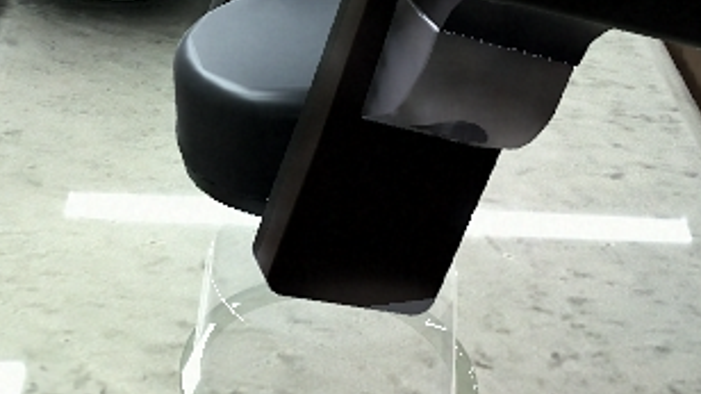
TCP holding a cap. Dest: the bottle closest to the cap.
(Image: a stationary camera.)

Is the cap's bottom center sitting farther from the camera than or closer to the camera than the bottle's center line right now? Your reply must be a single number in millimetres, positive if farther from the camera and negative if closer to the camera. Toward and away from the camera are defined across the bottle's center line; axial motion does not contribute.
18
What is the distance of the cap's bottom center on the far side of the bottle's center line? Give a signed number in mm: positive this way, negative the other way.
18
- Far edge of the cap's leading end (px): (335, 75)
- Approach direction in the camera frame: [0.01, 0.83, 0.56]
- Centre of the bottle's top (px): (330, 261)
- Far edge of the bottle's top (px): (335, 188)
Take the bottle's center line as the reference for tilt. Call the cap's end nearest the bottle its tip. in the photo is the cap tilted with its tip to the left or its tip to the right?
right
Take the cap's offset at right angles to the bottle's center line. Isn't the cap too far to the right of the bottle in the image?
No
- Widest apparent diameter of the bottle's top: 253 px
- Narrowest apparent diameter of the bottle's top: 158 px
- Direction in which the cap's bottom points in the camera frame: [0.12, 0.86, 0.50]
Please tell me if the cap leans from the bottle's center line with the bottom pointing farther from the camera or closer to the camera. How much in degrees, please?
Closer, 3°
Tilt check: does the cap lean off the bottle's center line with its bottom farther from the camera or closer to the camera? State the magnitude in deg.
Closer, 3°
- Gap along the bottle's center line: 5 mm
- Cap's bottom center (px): (329, 142)
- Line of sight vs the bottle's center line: 51°
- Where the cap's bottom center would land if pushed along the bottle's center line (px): (326, 175)
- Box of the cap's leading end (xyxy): [182, 75, 480, 224]
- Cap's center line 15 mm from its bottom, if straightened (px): (336, 43)
